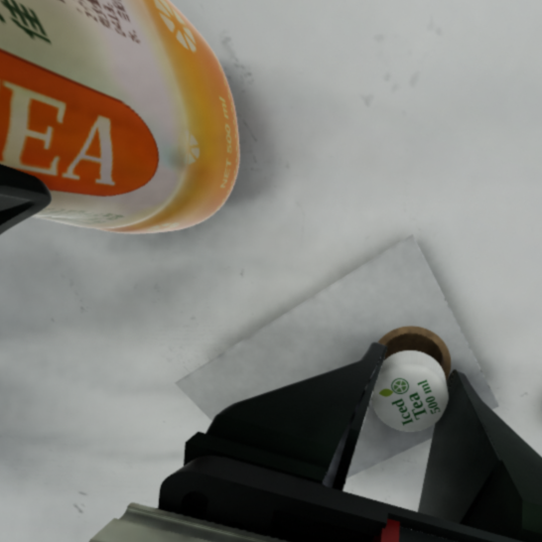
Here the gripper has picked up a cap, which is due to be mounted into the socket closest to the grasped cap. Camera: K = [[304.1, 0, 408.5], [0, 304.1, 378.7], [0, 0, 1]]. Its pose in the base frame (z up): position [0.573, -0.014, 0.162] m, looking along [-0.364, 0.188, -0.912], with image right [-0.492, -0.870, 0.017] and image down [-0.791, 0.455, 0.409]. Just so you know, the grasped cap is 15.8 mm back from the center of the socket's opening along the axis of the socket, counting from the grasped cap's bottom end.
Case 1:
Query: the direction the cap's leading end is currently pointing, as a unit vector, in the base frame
[-0.02, -0.02, -1.00]
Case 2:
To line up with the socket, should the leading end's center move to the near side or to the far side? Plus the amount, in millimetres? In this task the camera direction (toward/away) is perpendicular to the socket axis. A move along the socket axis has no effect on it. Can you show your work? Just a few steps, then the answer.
Leading end at (410, 384), socket at (410, 365)
Gap along the axis ≈ 15.8 mm
Pushed straight in, it lands at (409, 370)
Its miss has a component of 4.4 px to the far side
Scale that way ≈ 1.94 px/mm
Offset = 4.4 / 1.94 = 2.3 mm
=> 2.3 mm to the near side
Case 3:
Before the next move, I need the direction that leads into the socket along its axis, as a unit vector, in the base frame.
[0.00, 0.00, -1.00]
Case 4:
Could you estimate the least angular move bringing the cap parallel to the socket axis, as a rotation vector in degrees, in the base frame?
[1, -1, 0]
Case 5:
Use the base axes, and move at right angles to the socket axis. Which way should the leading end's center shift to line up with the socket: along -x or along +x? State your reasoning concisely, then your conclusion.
Move right ≈ 0.7 mm, along [-0.45, -0.89, 0.00]
Move to the far side ≈ -2.2 mm, along [-0.89, 0.45, 0.00]
x: 0.7 × -0.45 + -2.2 × -0.89 = 1.6 mm
=> +x
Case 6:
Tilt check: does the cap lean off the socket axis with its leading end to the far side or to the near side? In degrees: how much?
1° to the far side
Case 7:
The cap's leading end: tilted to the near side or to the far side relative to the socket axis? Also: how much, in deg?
1° to the far side
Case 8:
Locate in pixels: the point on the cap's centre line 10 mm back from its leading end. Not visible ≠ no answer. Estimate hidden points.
(409, 394)
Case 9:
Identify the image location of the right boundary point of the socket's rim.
(443, 363)
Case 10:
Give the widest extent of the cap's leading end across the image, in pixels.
71
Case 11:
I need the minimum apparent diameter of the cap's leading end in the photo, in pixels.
64
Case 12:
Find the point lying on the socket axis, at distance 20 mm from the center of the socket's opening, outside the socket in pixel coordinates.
(411, 383)
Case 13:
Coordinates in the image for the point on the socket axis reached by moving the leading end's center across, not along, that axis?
(411, 379)
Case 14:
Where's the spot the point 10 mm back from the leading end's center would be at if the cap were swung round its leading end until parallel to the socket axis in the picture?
(410, 394)
